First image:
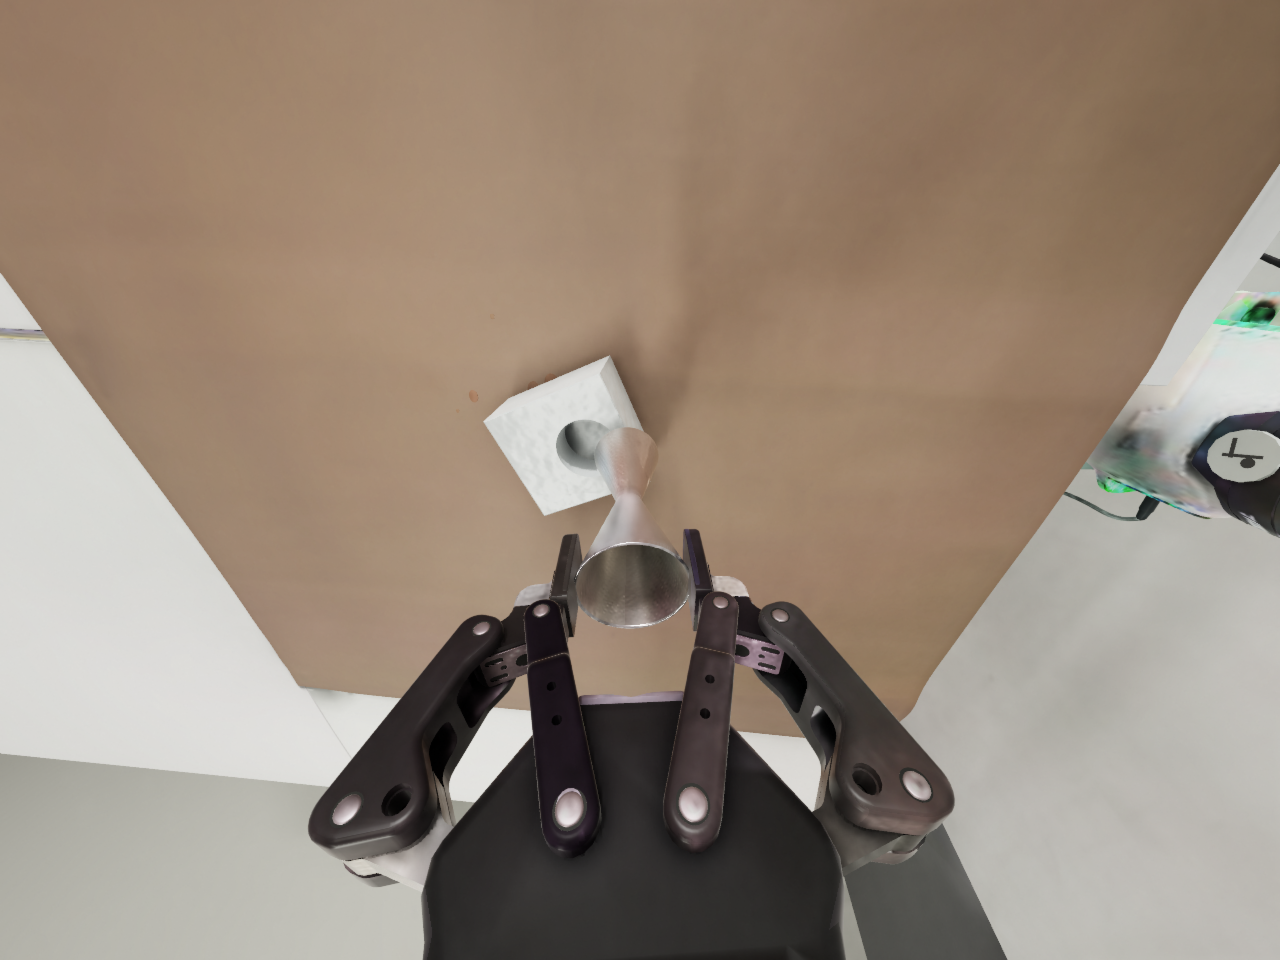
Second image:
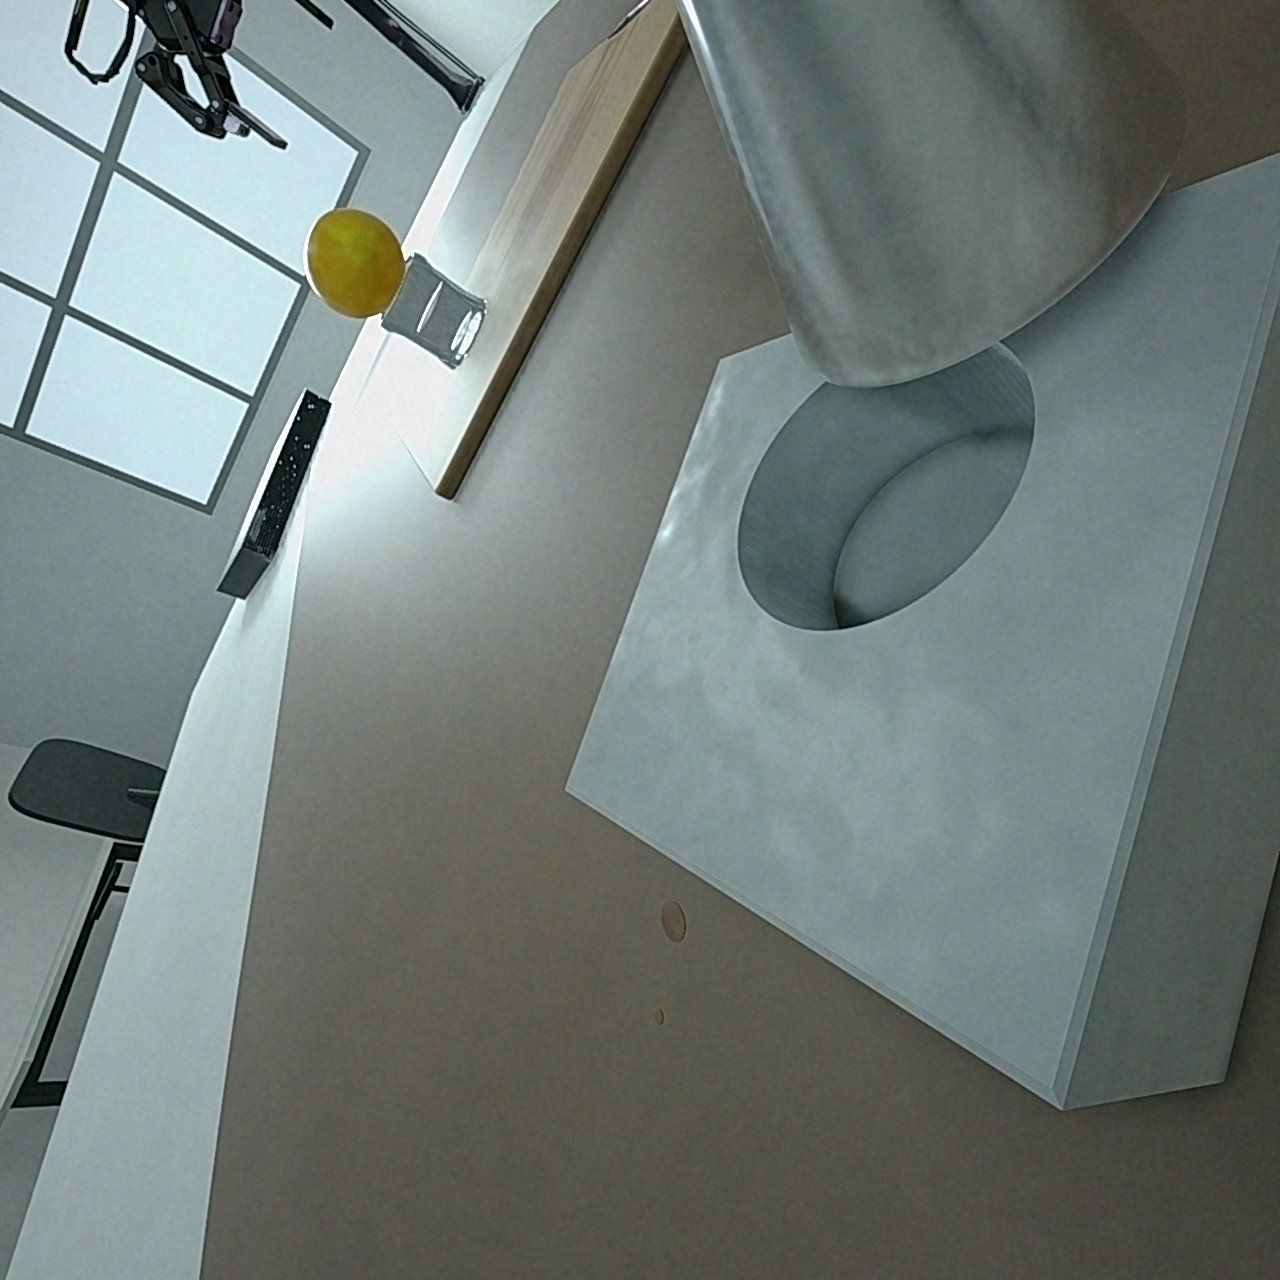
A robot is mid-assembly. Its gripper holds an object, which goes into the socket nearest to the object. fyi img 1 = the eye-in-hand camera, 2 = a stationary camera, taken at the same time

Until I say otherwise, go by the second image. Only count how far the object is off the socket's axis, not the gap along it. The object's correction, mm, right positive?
-25.7 mm

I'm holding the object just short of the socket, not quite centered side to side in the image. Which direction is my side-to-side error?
Rightward.

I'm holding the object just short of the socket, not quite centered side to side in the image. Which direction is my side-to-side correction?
Leftward.

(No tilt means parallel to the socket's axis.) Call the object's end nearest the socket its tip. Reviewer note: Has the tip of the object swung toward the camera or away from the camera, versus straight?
The tip has swung 2° toward the camera.

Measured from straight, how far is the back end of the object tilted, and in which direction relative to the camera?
2°, away from the camera

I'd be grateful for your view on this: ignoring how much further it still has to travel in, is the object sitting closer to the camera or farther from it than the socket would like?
farther

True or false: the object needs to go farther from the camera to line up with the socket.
False

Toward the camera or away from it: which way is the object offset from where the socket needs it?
Away

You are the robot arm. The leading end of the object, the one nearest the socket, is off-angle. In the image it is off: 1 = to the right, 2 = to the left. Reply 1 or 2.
2
